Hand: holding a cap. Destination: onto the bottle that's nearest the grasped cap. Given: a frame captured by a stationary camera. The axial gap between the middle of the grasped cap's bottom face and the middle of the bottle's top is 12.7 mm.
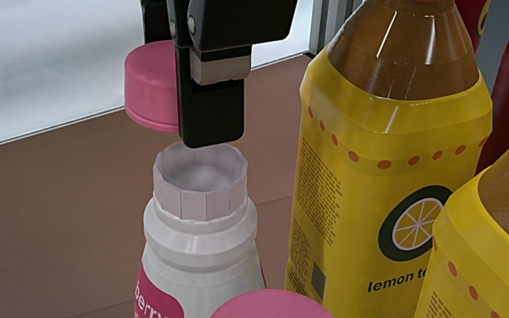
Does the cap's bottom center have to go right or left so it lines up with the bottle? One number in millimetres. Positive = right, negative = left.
7.6

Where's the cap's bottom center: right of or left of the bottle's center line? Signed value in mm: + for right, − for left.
-7.6

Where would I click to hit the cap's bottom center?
(179, 107)

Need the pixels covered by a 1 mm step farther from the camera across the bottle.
1.7

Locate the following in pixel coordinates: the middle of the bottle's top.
(200, 164)

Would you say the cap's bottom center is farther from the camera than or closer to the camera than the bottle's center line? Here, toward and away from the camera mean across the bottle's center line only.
Farther

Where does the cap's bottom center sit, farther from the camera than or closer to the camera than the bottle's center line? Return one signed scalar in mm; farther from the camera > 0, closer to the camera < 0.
18.2

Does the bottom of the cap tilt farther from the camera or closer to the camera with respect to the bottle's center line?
Closer

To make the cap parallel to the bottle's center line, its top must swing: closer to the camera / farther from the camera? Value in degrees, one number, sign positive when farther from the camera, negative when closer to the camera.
-4

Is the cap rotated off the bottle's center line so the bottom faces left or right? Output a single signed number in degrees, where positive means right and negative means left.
-2

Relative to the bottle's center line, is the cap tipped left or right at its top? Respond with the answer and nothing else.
Right

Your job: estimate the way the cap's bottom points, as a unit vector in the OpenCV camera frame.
[-0.08, 0.84, 0.53]

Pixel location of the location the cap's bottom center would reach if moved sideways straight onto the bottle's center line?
(200, 135)

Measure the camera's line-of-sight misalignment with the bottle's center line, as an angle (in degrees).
53

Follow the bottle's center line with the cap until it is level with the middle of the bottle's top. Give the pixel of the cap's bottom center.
(179, 136)
